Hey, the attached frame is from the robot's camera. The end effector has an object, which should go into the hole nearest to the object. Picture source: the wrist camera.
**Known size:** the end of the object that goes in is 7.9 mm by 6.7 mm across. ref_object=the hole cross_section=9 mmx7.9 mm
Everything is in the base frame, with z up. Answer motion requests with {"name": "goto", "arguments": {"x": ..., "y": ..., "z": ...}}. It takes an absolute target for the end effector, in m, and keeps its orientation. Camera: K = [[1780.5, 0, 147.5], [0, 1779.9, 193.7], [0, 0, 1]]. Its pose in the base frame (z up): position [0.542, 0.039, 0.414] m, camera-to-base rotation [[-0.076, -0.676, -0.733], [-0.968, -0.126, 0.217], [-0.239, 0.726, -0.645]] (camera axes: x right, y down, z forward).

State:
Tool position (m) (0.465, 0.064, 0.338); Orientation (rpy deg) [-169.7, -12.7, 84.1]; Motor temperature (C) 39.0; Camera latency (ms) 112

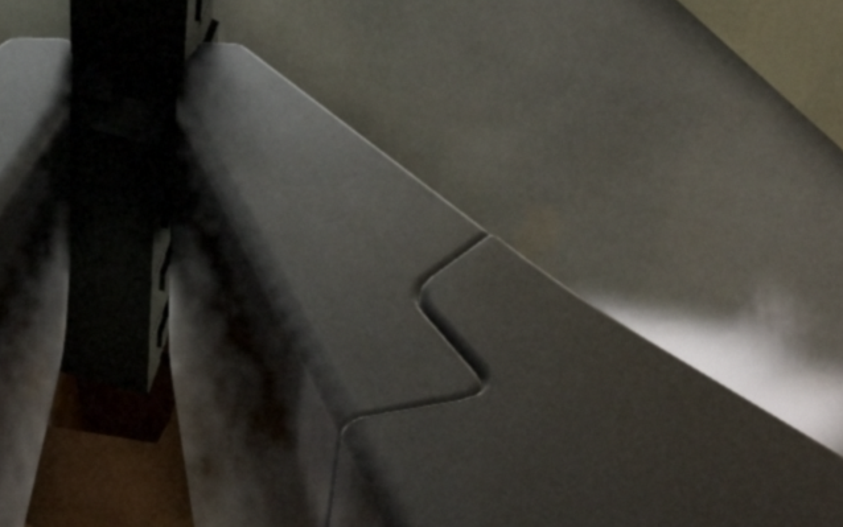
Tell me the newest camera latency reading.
112 ms
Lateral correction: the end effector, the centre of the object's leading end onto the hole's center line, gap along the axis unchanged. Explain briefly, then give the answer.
Now at (0.465, 0.064, 0.338)
Move by (0.000, 0.000, 0.002)
x: 0.465 + 0.000 = 0.465
y: 0.064 + 0.000 = 0.064
z: 0.338 + 0.002 = 0.340
Answer: {"name": "goto", "arguments": {"x": 0.465, "y": 0.064, "z": 0.340}}
